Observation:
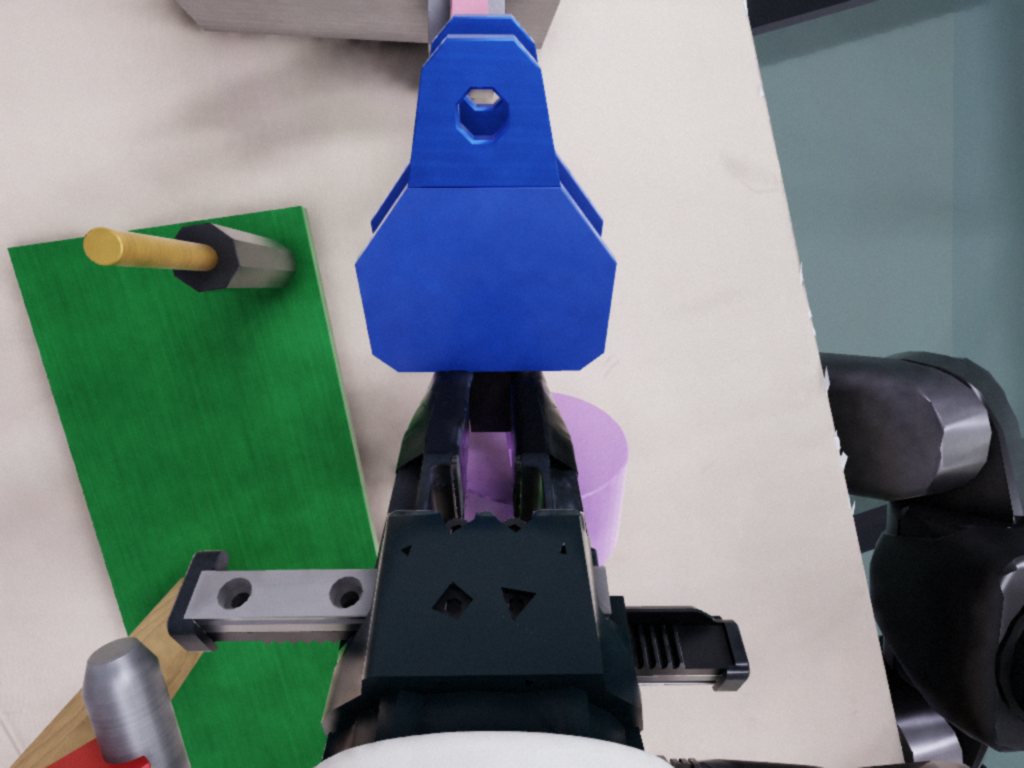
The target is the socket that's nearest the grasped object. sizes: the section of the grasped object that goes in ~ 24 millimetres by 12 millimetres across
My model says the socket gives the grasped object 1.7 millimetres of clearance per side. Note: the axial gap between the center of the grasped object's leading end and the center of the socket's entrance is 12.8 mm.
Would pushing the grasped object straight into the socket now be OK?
Not yet. Swing the grasped object's tail end 11 degrees farther from the camera, pivoting on its leading end. Twist it 5 degrees counterclockwise, as seen from its tail end. Shift the grasped object 12 mm right. Then guide it straight in.

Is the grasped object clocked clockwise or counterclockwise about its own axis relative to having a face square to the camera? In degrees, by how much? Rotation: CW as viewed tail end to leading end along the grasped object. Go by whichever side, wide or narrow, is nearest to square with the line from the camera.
1 degree clockwise
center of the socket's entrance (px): [530, 438]
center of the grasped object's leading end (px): [491, 404]
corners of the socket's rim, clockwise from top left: [502, 416], [548, 414], [562, 463], [511, 466]
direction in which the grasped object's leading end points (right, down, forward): [-0.01, 0.75, 0.66]
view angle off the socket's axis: 55 degrees
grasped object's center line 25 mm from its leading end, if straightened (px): [489, 331]
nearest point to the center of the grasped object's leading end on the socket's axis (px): [531, 404]
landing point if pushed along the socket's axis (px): [491, 438]
